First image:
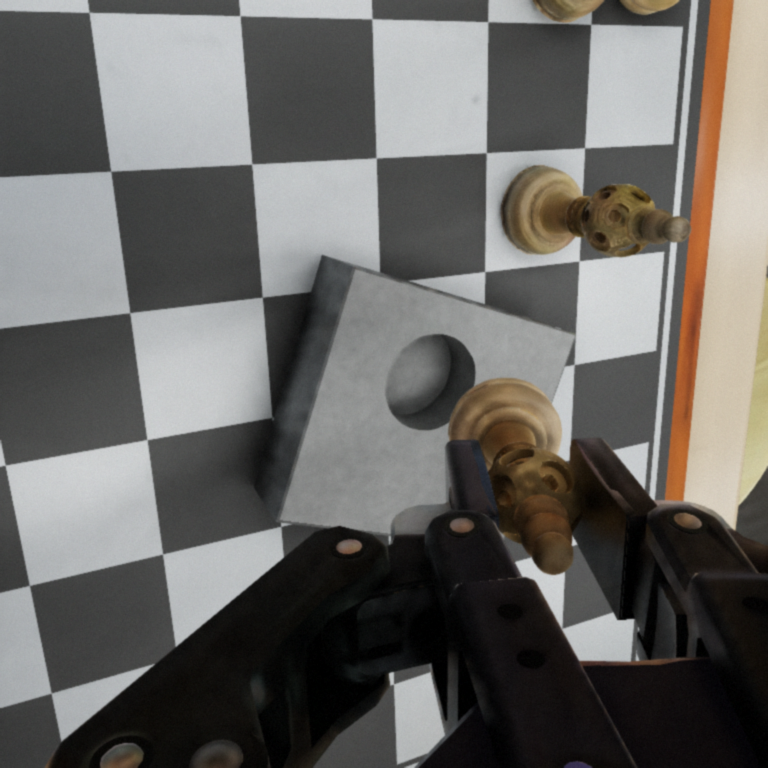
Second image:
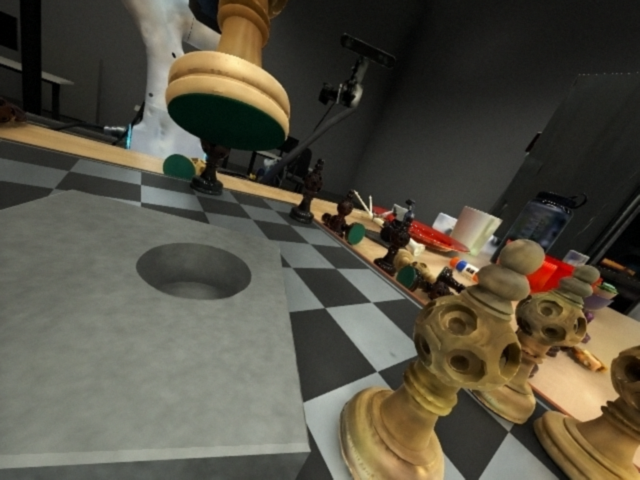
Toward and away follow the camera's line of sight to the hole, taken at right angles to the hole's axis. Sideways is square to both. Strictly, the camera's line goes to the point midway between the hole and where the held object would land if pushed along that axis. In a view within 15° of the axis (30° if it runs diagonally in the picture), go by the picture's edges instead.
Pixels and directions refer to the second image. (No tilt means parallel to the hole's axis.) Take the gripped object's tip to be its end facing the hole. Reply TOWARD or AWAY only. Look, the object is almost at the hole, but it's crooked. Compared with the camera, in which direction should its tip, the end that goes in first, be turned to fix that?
AWAY

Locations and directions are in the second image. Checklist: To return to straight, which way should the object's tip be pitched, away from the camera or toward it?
The tip should be pitched 24° away from the camera.

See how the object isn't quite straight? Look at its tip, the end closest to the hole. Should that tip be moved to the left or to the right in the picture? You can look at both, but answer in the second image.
Left
